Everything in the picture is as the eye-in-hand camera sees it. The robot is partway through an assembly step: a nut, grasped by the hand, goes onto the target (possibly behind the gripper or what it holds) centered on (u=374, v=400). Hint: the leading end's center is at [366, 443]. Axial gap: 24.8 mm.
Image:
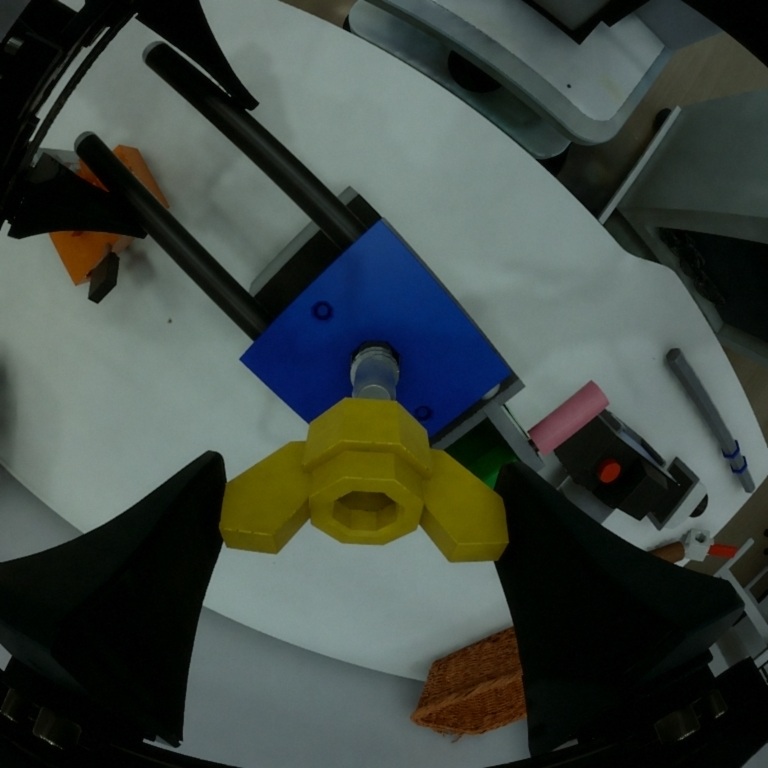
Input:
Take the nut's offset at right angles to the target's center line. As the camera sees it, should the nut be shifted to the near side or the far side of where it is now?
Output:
the near side
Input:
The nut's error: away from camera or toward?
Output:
Away from the camera.
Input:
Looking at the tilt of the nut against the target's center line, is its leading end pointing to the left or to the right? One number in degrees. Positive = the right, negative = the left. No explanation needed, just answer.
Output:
-1
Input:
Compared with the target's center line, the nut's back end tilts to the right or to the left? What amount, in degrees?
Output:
1 degree right
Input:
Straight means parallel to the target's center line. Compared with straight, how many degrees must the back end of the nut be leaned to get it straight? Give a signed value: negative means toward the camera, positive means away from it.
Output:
-10°
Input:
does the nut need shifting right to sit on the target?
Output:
yes
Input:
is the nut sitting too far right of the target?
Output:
no
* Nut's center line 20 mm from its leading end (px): [365, 494]
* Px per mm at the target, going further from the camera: 2.5
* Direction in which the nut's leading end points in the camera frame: [-0.02, -0.55, 0.83]
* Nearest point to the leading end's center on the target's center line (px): [373, 437]
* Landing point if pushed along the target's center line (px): [368, 406]
